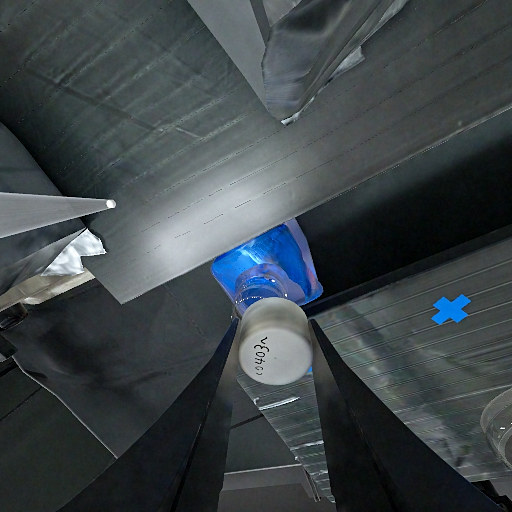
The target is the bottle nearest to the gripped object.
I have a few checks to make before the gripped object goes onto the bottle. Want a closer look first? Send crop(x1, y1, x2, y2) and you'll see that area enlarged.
crop(210, 240, 370, 400)
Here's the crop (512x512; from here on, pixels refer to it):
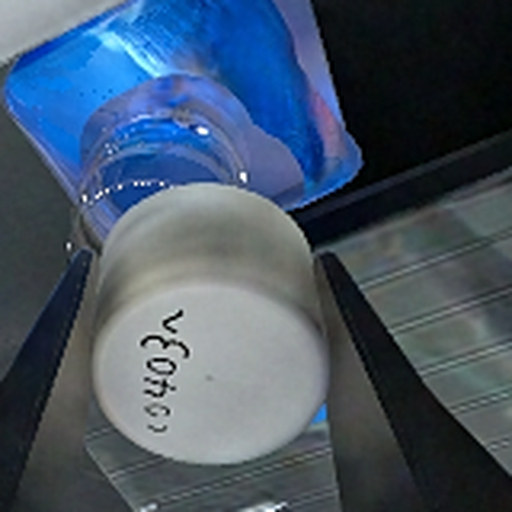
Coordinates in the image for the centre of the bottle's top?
(147, 251)
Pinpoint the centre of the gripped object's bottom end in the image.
(205, 275)
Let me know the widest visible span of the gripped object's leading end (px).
215
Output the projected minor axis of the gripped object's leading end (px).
178
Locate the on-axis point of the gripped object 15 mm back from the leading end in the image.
(207, 331)
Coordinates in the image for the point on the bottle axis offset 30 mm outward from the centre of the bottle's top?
(128, 366)
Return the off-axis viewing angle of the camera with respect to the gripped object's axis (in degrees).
37
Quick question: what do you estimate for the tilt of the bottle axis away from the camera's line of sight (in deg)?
38
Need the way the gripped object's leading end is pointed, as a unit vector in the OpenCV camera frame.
[0.05, -0.35, 0.94]
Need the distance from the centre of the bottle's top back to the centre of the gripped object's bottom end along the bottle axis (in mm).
6.9
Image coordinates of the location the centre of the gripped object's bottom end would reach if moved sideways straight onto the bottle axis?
(143, 273)
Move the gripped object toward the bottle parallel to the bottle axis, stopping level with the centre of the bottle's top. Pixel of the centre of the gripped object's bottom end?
(206, 253)
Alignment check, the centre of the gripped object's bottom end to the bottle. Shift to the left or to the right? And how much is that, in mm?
11.7 mm left
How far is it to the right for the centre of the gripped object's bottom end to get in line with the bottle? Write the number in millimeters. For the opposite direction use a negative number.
-11.7
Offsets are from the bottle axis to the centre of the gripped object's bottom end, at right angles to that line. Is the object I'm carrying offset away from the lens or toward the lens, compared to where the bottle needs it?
It's offset toward the lens.
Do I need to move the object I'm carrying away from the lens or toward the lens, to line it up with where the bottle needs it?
I need to move it away from the lens.
